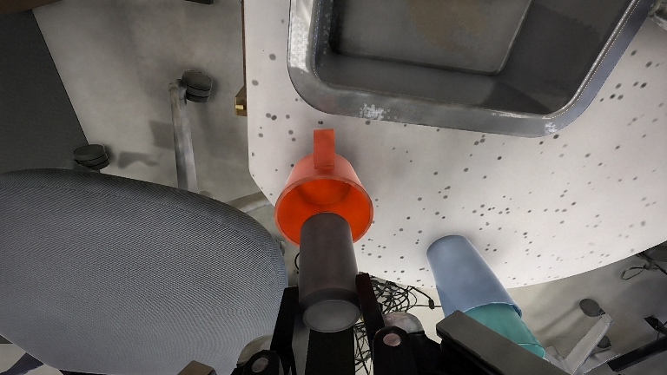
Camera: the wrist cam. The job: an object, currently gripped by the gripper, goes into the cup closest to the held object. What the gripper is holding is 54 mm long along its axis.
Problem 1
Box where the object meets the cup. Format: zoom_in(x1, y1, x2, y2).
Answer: zoom_in(210, 120, 420, 330)
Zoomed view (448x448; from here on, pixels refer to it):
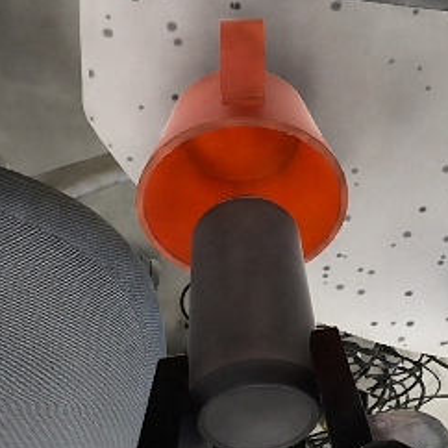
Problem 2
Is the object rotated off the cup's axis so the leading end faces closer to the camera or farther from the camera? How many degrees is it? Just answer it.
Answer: Farther, 1°
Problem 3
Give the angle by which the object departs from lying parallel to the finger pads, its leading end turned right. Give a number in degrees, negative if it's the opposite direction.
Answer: 1
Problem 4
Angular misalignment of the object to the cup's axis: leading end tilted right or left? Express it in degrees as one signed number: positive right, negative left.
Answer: -1
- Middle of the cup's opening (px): (243, 208)
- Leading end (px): (245, 229)
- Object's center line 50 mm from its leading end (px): (257, 402)
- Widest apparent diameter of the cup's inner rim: 197 px
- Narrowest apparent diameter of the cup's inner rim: 149 px
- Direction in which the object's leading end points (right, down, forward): [-0.07, -0.56, 0.83]
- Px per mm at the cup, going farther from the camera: 2.8
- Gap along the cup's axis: 8.3 mm
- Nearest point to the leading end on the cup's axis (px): (243, 229)
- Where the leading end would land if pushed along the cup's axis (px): (244, 208)
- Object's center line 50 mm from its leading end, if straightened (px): (251, 404)
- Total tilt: 1°
